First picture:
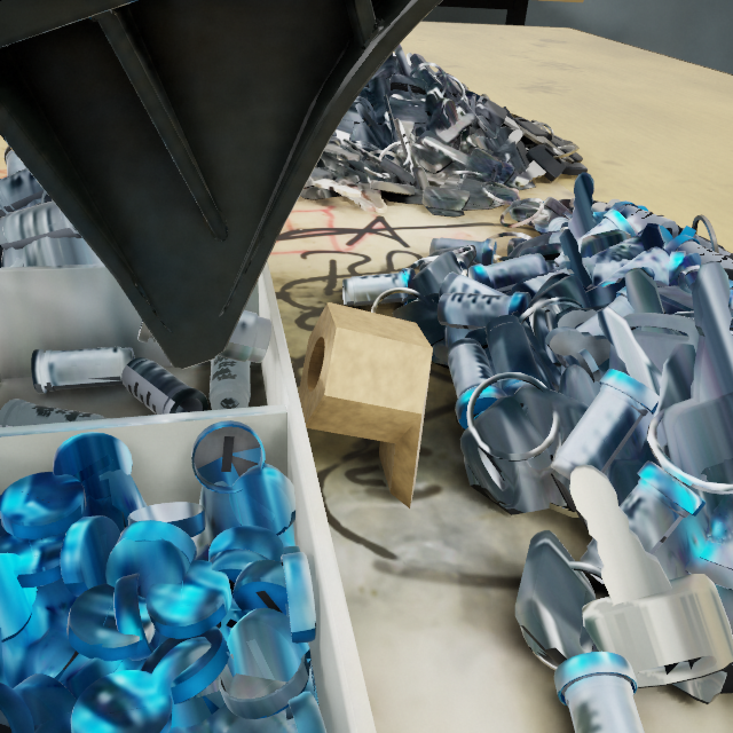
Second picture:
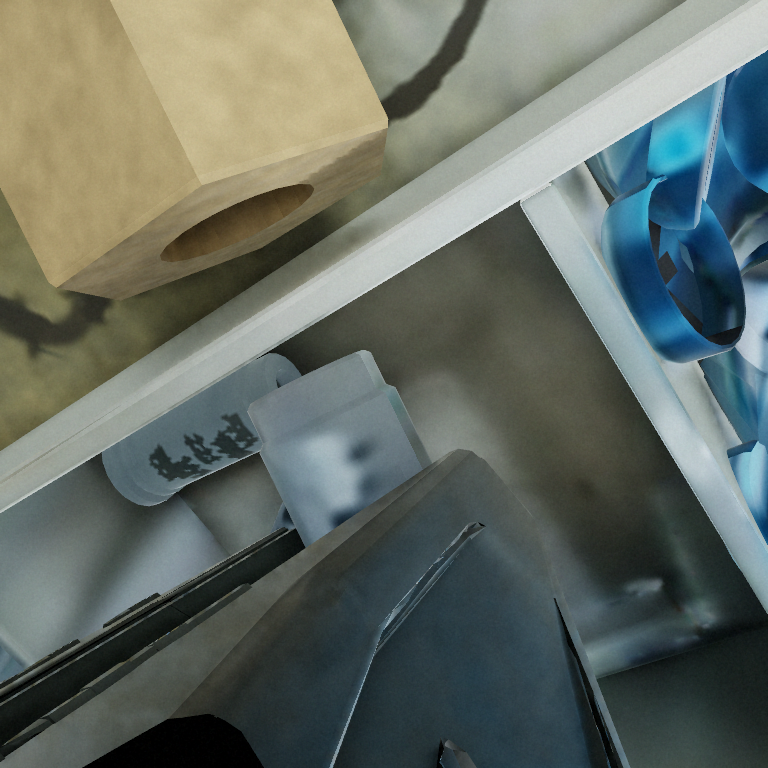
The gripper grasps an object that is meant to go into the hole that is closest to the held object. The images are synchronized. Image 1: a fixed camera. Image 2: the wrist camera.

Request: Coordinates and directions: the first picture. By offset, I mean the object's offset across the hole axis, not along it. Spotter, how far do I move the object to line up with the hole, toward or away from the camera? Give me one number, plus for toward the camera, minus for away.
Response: -3.9 mm
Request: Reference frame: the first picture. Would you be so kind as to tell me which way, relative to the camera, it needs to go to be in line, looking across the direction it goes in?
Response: Away from the camera
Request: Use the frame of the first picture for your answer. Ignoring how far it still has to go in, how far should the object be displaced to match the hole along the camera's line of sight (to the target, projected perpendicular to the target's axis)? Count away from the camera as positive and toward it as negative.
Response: +3.9 mm
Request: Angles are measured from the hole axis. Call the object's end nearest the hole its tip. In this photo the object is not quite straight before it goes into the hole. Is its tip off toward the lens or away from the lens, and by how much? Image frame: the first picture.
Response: Away from the lens, 3°
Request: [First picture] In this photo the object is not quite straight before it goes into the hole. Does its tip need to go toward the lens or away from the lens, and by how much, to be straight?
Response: Toward the lens, 3°
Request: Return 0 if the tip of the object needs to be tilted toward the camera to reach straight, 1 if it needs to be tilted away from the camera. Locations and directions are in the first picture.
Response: 0
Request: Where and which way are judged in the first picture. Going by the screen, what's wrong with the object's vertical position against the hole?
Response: It's high
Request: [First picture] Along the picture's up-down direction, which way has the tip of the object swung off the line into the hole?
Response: Downward
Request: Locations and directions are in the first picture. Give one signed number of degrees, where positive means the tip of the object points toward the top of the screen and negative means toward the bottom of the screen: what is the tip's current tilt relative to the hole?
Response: -2
